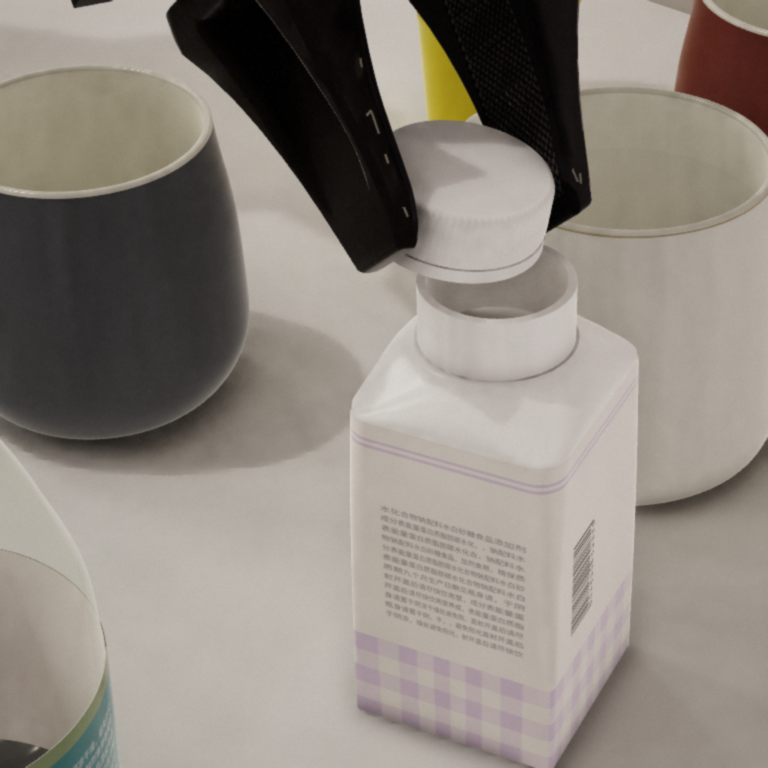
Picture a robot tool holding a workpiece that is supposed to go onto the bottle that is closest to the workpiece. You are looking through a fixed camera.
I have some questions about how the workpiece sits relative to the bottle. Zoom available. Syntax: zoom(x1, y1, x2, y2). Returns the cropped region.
zoom(270, 0, 730, 460)
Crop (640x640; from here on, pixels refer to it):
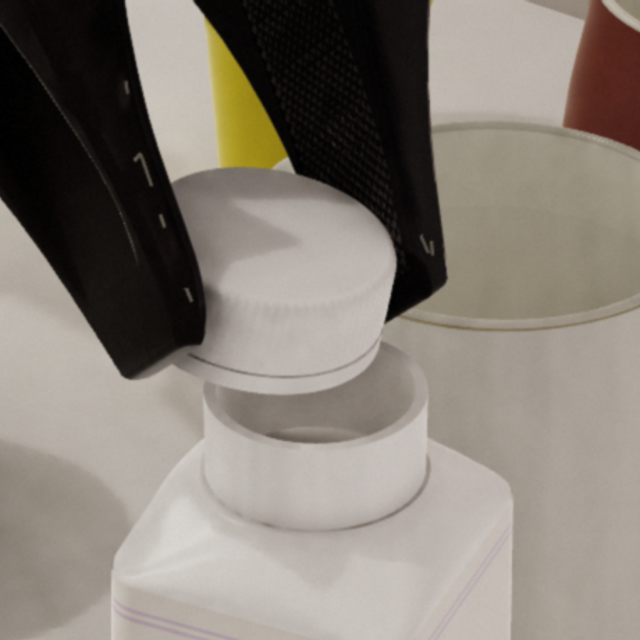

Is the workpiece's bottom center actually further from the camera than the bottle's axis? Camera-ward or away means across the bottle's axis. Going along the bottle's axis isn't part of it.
Yes

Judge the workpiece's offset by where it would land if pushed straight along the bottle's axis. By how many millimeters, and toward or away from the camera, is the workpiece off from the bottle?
7.6 mm away from the camera.

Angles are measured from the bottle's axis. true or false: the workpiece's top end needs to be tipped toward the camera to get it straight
false

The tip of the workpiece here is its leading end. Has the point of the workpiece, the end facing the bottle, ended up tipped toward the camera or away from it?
Away from it

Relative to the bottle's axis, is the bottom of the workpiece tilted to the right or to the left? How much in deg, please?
Left, 9.8°

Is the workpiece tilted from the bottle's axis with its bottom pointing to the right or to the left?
Left

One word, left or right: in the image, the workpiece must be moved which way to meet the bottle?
right

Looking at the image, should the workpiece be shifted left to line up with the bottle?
No

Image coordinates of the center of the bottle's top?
(315, 388)

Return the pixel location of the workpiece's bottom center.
(254, 317)

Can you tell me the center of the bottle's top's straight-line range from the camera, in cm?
51.1 cm

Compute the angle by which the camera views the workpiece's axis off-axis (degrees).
56.0°

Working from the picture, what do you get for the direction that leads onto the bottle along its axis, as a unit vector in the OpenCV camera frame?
[0.03, 0.82, 0.58]

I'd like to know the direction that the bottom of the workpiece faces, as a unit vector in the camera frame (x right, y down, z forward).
[-0.14, 0.77, 0.62]

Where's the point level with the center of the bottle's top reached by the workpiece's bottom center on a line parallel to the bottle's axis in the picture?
(254, 363)
